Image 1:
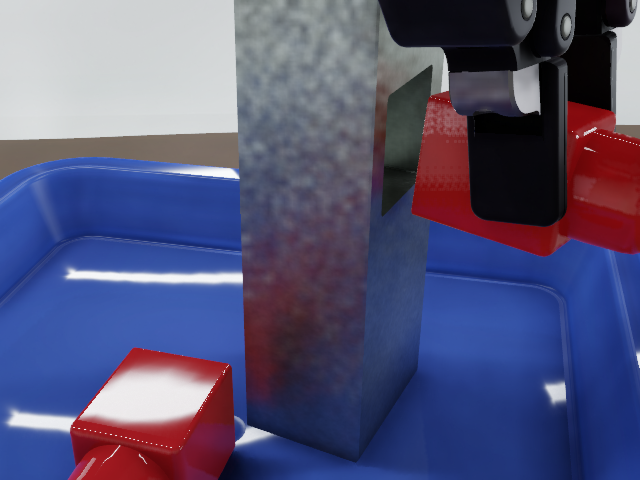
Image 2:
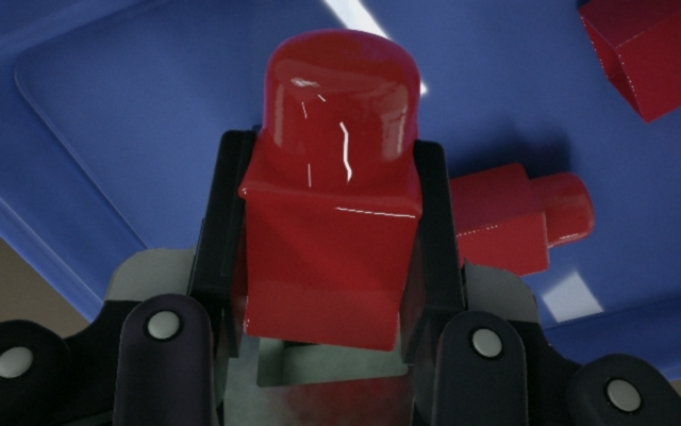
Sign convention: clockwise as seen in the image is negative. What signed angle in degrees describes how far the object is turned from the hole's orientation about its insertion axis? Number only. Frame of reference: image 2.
-6.8

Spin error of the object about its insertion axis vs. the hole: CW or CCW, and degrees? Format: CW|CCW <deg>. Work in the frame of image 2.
CW 6.8

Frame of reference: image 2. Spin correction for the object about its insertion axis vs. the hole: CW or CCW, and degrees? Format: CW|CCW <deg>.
CCW 6.8

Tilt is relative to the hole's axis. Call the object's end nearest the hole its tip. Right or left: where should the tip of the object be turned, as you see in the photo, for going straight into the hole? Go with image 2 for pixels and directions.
right

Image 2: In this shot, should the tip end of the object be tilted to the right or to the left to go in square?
It should be tilted to the right.

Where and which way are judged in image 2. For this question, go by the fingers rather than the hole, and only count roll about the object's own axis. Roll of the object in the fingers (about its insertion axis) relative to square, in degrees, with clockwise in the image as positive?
5.1°

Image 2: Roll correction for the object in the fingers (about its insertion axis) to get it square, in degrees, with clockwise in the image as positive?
-5.1°
